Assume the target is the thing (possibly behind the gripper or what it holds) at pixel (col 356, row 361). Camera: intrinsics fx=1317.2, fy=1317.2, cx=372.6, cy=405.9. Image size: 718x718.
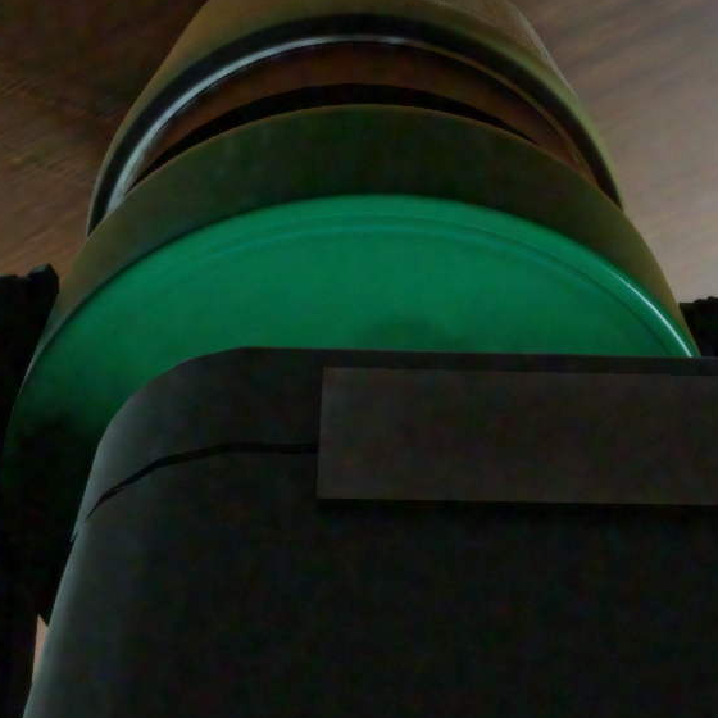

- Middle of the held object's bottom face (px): (365, 407)
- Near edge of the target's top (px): (358, 79)
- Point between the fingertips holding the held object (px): (369, 321)
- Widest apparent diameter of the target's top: 564 px
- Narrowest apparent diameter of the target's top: 505 px
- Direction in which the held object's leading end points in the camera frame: [-0.02, -0.56, 0.83]
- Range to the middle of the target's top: 13.9 cm
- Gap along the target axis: 3.7 mm
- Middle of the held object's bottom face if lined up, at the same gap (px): (356, 377)
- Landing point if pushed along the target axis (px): (365, 391)
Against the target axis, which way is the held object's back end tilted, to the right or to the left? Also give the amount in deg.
1° right
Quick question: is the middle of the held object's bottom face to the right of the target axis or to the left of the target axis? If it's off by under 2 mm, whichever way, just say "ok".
ok
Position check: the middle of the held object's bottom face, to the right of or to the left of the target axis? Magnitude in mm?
0.9 mm right
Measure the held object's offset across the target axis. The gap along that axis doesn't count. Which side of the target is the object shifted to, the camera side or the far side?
The far side, 3.4 mm.
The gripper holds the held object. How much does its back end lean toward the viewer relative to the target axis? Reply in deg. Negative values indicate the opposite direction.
-6
